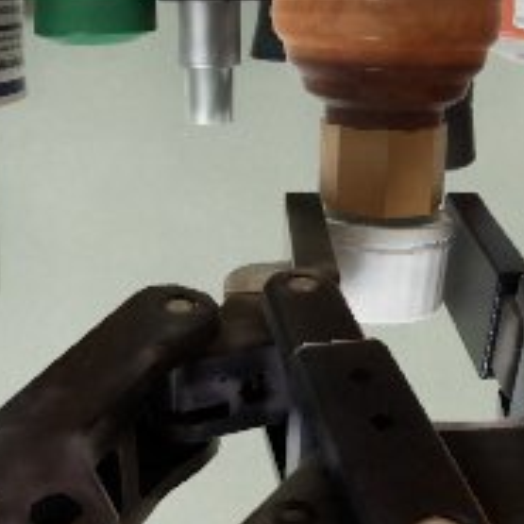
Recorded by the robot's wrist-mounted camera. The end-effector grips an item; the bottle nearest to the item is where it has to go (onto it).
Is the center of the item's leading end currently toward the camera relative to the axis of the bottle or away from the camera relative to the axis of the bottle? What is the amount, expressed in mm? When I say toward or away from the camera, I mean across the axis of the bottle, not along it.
Can't tell exactly from this view: probably between 5.0 mm toward and 5.0 mm away. A closer look or another angle would help.

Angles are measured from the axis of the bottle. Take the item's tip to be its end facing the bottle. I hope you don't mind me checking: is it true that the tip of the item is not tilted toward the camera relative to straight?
Yes

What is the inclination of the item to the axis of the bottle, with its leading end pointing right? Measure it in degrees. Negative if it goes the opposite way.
0
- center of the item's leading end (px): [380, 212]
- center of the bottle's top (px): [380, 201]
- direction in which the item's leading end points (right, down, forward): [0.01, -0.98, -0.20]
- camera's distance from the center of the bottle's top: 16.5 cm
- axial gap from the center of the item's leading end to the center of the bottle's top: 3.1 mm
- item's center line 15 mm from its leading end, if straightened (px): [376, 282]
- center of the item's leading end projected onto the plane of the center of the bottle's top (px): [381, 197]
